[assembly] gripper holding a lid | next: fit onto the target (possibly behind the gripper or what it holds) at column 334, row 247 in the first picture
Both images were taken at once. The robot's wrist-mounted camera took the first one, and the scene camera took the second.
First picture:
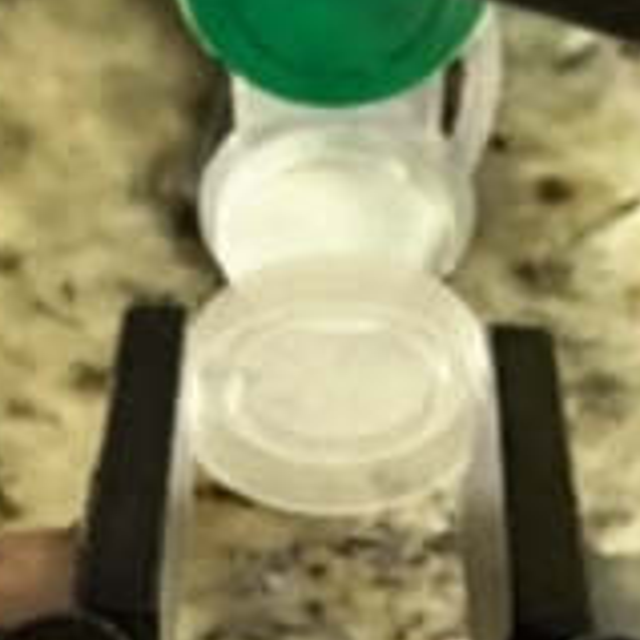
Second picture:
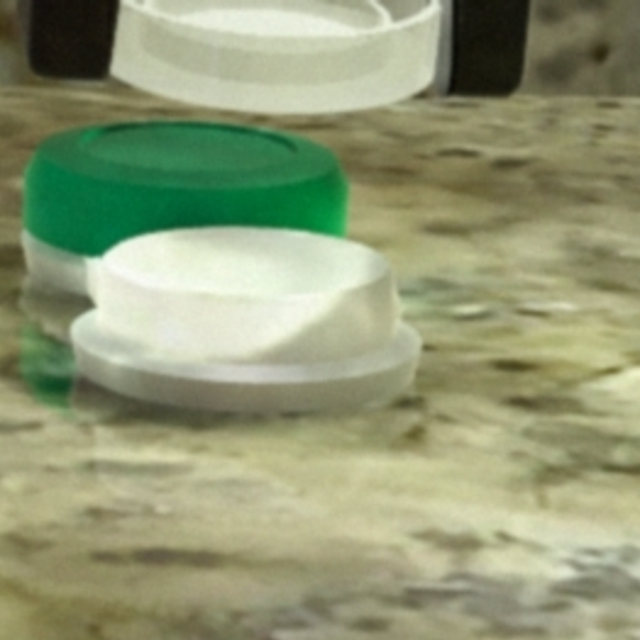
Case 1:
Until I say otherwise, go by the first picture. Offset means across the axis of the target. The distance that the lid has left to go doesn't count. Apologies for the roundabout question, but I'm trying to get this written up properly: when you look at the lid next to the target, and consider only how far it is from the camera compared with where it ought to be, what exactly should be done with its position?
Move it closer to the camera
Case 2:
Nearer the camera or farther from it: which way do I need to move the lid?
Nearer the camera.
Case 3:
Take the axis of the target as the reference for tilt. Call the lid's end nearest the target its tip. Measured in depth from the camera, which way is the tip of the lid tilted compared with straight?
Toward the camera
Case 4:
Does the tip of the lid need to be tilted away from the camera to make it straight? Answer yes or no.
yes
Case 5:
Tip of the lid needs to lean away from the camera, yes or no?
Yes
